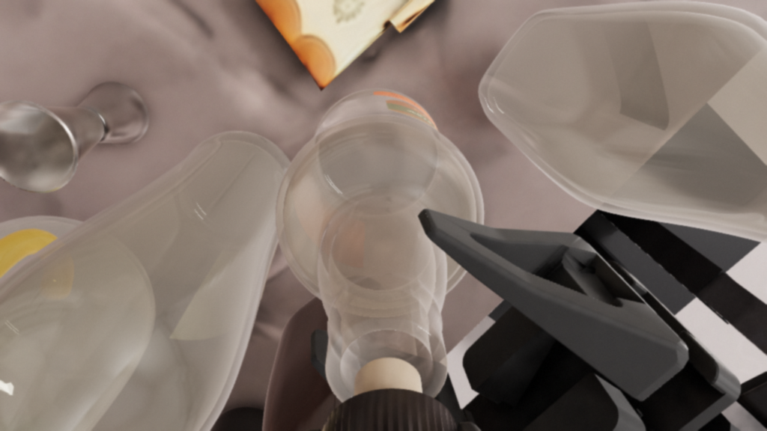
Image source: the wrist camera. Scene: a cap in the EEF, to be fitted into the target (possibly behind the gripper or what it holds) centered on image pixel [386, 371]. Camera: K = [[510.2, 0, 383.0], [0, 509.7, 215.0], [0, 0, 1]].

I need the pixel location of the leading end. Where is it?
[387, 379]
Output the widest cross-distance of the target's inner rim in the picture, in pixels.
94
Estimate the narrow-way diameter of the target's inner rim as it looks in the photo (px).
77
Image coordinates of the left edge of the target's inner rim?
[339, 373]
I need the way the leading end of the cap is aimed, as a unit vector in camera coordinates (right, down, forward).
[-0.03, -0.48, 0.87]
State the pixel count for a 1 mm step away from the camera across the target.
3.4
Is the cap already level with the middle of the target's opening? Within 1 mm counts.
No
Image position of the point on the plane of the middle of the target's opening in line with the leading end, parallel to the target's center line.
[386, 365]
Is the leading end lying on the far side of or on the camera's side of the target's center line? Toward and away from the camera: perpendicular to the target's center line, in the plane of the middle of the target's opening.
Camera's side
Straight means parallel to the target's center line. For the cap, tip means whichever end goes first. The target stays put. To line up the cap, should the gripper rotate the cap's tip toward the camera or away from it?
Rotate the tip 8° away from the camera.
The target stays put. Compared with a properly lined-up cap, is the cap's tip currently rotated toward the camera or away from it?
The tip is rotated 8° toward the camera.
